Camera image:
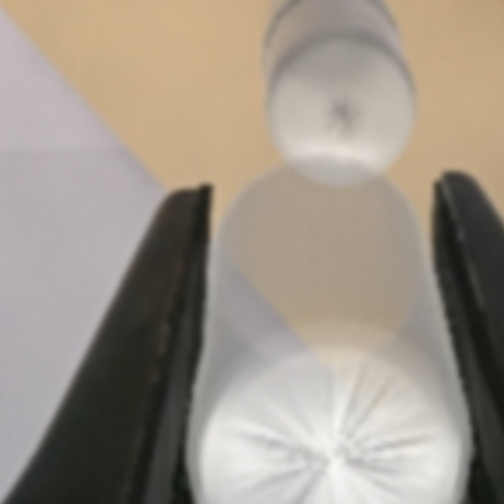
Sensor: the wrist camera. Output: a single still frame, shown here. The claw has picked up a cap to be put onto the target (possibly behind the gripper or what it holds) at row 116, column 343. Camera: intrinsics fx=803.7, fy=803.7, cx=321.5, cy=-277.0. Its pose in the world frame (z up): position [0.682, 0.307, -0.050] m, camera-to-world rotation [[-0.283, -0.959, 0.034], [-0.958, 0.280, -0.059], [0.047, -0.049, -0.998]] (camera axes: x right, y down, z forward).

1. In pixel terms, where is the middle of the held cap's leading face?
(319, 263)
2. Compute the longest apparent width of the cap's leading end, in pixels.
222
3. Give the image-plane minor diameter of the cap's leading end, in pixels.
214
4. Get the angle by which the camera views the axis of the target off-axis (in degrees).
24
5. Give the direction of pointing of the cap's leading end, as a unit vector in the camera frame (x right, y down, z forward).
[-0.04, -0.01, 1.00]
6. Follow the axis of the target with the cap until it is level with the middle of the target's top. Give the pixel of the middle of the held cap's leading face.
(312, 163)
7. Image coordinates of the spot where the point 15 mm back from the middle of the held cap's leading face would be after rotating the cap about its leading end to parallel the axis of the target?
(326, 356)
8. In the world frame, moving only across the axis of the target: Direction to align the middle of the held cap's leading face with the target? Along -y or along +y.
-y
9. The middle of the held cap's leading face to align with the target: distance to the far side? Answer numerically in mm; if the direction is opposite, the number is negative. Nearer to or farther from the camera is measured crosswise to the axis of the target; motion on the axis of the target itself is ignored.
-6.1
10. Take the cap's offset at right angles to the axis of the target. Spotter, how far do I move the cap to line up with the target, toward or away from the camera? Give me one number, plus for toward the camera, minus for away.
+6.1 mm
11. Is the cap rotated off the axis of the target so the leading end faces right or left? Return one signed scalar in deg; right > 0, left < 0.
1
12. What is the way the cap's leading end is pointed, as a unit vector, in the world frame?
[0.05, -0.02, -1.00]
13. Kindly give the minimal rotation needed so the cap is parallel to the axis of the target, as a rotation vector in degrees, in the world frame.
[1, 3, 0]
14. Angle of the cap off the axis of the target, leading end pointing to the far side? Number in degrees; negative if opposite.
-3
